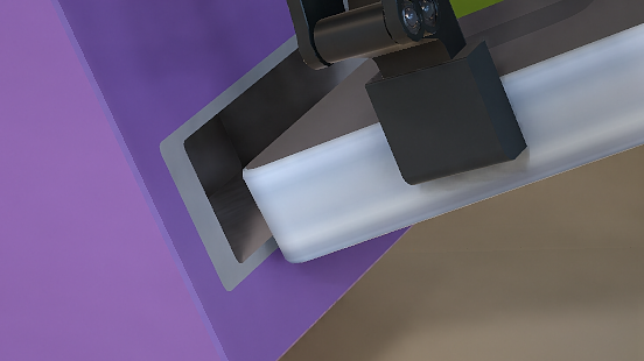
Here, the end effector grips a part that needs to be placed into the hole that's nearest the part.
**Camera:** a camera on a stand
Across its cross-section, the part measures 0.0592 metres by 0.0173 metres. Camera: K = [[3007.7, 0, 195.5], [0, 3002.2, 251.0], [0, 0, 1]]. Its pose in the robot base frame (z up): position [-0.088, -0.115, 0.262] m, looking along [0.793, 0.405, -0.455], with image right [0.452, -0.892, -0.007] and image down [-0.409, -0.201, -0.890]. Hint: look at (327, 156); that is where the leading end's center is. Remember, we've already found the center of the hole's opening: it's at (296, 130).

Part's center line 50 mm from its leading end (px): (574, 65)
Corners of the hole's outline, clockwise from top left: (181, 142), (348, 6), (399, 119), (239, 265)
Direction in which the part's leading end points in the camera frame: [-0.77, 0.28, 0.58]

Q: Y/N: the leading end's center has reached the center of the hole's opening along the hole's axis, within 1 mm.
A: Yes
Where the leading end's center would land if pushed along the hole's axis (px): (322, 158)
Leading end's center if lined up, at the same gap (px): (300, 128)
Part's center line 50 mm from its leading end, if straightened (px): (581, 78)

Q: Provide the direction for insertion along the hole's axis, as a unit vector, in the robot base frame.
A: [0.00, 0.89, -0.46]

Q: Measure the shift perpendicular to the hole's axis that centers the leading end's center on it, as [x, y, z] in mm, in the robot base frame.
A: [-3.7, 3.2, 6.2]

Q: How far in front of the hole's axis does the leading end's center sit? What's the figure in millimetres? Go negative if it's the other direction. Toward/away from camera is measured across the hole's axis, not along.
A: -5.3

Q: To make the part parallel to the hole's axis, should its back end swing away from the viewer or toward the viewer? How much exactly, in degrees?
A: Away, 1°

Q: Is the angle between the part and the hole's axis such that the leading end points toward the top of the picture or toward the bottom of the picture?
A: Down

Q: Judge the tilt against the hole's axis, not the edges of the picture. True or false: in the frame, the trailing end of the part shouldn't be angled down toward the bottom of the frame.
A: False

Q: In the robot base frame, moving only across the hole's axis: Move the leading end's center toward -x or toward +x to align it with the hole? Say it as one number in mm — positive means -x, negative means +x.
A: 3.7
